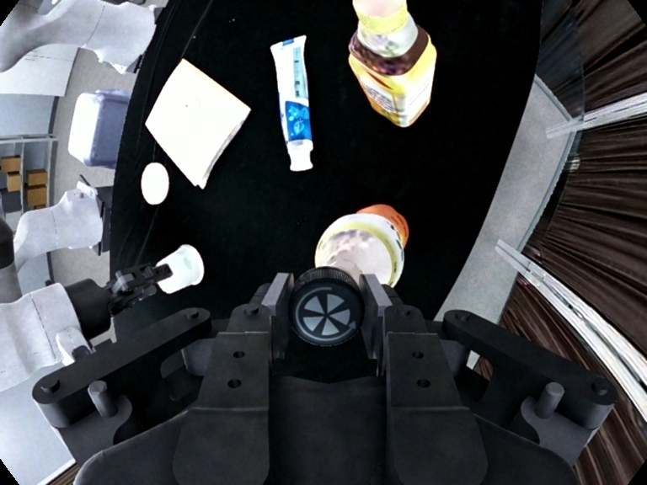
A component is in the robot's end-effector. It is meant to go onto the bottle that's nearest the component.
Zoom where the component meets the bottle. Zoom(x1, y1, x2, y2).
zoom(260, 220, 410, 370)
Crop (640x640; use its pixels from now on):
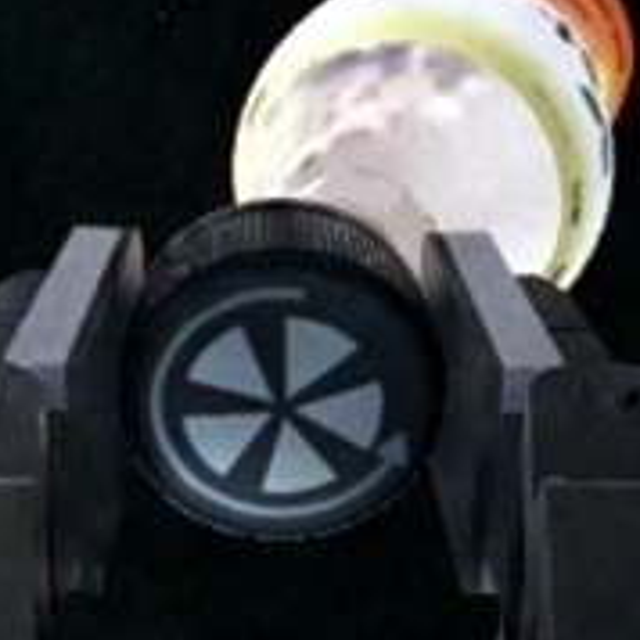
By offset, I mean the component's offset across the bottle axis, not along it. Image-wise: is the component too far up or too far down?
Too far up
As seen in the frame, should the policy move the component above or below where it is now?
Below
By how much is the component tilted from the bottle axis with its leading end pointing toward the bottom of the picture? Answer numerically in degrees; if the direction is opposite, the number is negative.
0
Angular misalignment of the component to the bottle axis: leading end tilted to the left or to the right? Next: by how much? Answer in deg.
left, 19°
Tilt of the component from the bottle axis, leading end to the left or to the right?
left
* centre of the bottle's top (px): (329, 285)
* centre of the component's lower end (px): (280, 338)
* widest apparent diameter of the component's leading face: 296 px
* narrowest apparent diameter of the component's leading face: 267 px
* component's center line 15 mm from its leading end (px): (282, 403)
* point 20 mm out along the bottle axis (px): (282, 346)
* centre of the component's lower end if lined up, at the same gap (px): (257, 378)
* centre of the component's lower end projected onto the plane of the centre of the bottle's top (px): (349, 250)
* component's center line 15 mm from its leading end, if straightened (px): (230, 399)
